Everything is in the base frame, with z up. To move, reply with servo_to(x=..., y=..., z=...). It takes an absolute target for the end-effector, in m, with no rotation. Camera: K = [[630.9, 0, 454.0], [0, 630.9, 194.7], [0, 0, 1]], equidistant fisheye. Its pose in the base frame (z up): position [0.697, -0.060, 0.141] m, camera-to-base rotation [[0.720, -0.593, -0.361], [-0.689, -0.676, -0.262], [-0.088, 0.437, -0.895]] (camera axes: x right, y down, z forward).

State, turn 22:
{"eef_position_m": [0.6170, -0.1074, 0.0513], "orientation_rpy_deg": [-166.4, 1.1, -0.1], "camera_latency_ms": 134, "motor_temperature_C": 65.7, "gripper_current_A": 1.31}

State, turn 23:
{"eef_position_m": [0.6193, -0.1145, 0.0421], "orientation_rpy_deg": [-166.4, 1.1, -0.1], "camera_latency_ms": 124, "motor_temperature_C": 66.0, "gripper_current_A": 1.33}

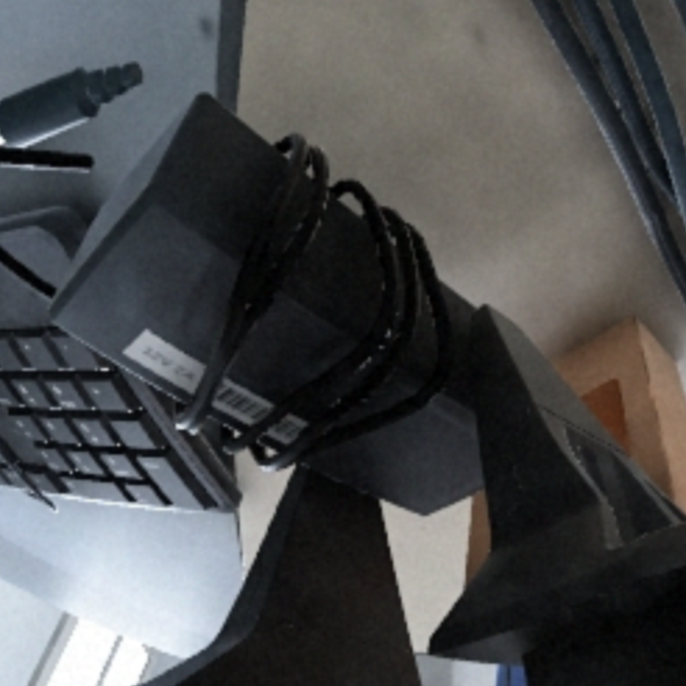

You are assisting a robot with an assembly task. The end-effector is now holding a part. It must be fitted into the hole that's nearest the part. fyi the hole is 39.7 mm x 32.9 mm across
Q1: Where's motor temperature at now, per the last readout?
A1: 66.0 C
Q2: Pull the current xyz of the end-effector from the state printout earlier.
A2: [0.6193, -0.1145, 0.0421]
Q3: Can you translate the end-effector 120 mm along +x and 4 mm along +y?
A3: servo_to(x=0.7393, y=-0.1105, z=0.0421)
